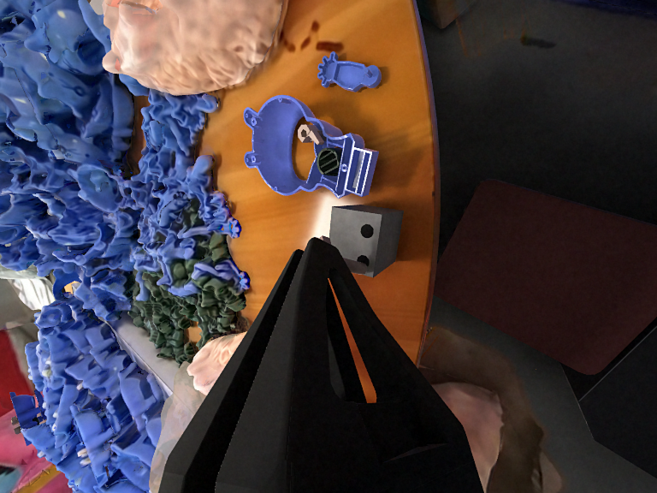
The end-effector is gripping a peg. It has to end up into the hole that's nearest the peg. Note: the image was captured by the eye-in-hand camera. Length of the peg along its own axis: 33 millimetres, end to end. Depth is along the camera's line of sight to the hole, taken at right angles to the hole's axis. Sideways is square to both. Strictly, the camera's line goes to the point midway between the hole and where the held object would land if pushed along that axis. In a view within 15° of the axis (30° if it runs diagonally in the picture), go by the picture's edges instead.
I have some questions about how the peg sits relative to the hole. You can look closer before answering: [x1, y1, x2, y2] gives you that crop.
[320, 230, 420, 330]
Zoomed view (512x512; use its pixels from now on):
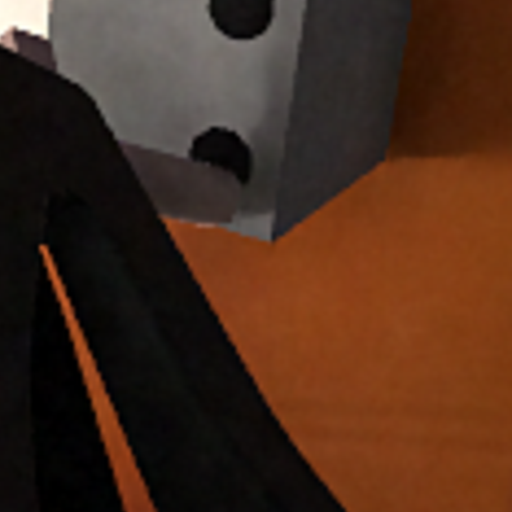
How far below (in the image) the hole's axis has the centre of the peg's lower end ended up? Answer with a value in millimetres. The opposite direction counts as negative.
3.2
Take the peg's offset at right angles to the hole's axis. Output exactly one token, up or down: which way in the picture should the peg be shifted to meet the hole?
up
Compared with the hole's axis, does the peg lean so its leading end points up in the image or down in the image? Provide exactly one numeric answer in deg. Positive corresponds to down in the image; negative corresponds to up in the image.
25.8
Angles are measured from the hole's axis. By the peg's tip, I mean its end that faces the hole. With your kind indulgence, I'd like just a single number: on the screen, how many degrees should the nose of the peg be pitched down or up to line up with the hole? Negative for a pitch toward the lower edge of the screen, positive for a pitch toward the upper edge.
+25.8°
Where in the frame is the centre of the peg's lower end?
(217, 197)
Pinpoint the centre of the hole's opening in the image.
(220, 160)
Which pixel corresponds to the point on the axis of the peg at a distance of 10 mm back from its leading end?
(156, 182)
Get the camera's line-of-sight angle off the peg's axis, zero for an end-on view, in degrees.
38.1
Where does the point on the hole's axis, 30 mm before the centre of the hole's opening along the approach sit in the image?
(74, 239)
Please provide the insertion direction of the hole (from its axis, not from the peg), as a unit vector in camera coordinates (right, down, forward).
[0.54, -0.17, 0.82]
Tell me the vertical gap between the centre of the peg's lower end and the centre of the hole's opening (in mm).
3.1
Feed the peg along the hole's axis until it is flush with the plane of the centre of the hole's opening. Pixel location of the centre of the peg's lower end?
(230, 190)
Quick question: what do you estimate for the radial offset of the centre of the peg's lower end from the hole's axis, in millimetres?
3.3
